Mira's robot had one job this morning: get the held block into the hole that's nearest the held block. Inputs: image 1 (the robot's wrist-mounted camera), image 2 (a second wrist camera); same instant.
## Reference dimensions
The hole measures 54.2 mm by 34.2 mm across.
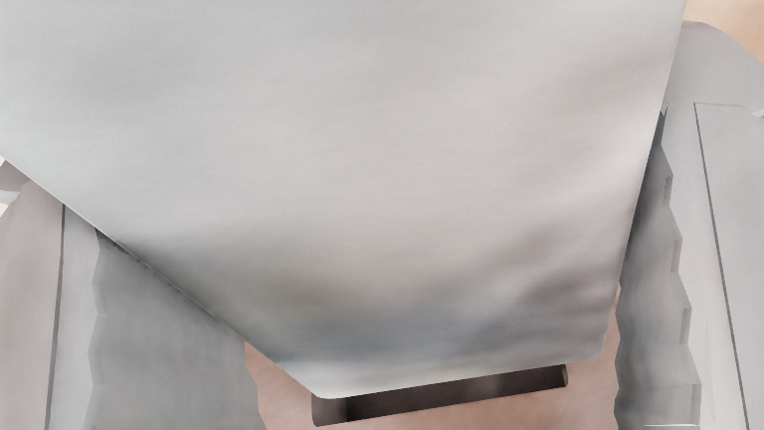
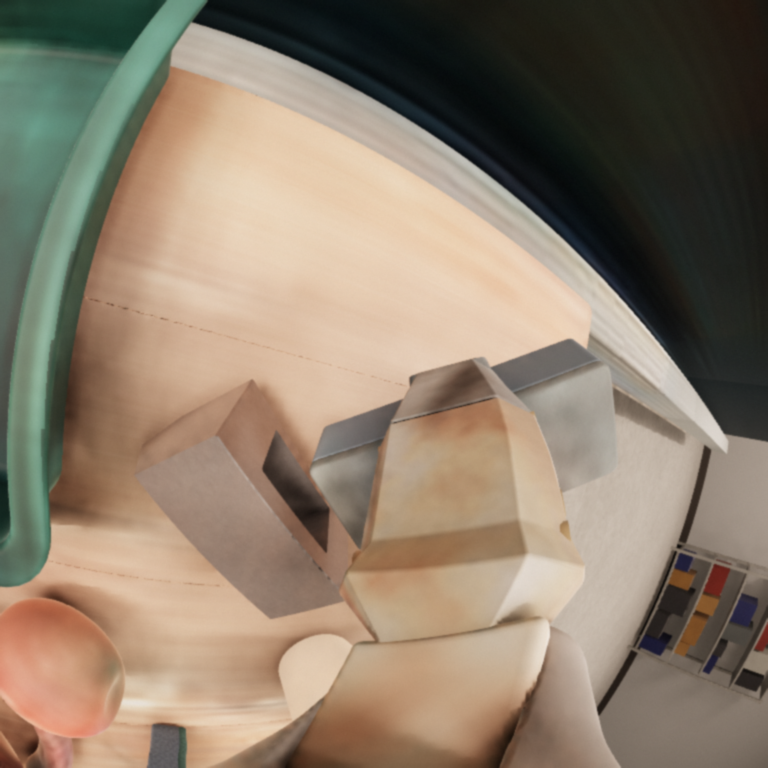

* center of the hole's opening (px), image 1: [428, 331]
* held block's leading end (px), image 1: [446, 297]
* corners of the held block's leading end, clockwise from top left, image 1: [314, 243], [560, 199], [598, 360], [325, 401]
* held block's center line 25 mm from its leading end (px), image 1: [428, 249]
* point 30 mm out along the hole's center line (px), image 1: [398, 267]
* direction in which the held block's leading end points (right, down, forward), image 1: [0.19, 0.42, 0.89]
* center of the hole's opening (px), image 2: [300, 492]
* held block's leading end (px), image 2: [340, 491]
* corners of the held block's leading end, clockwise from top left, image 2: [321, 428], [365, 506], [359, 553], [306, 471]
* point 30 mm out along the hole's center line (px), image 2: [357, 469]
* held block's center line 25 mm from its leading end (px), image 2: [390, 477]
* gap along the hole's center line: 17.5 mm
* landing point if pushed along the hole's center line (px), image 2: [307, 504]
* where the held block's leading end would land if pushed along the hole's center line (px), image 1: [459, 332]
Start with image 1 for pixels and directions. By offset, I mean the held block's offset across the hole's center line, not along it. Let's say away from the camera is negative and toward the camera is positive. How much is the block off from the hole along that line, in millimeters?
+3.2 mm
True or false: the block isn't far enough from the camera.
True
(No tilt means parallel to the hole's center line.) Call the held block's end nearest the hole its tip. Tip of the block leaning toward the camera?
No
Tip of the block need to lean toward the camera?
Yes
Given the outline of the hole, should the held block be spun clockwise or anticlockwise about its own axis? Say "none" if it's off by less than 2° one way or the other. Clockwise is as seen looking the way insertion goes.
none
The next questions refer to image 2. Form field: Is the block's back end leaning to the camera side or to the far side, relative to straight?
The back end leans 4.9° to the camera side.
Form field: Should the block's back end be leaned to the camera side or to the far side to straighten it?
The back end should be leaned 4.9° to the far side.
